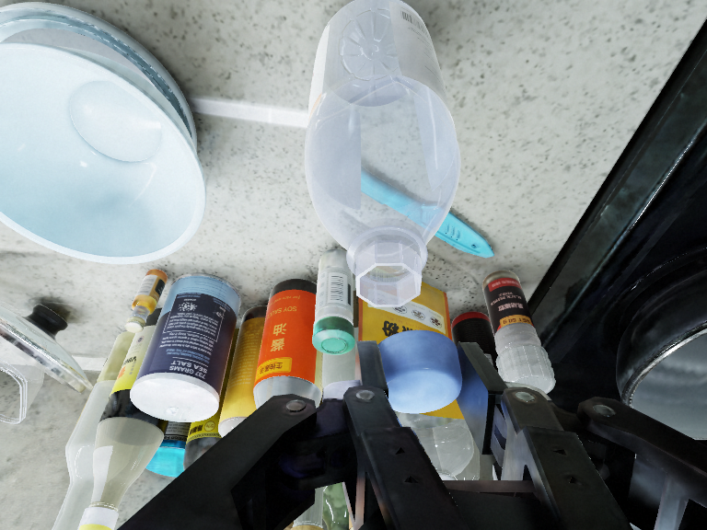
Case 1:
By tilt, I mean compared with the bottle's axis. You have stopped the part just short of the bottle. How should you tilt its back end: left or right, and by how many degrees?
Left, 2°
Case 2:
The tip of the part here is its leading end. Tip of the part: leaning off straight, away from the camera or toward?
Away
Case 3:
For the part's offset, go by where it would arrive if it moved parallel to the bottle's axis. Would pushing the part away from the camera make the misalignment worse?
Yes
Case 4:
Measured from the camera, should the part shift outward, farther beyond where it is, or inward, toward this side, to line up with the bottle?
Inward
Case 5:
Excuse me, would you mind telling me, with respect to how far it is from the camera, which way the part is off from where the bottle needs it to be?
Too far from the camera
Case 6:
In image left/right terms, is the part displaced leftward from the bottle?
No
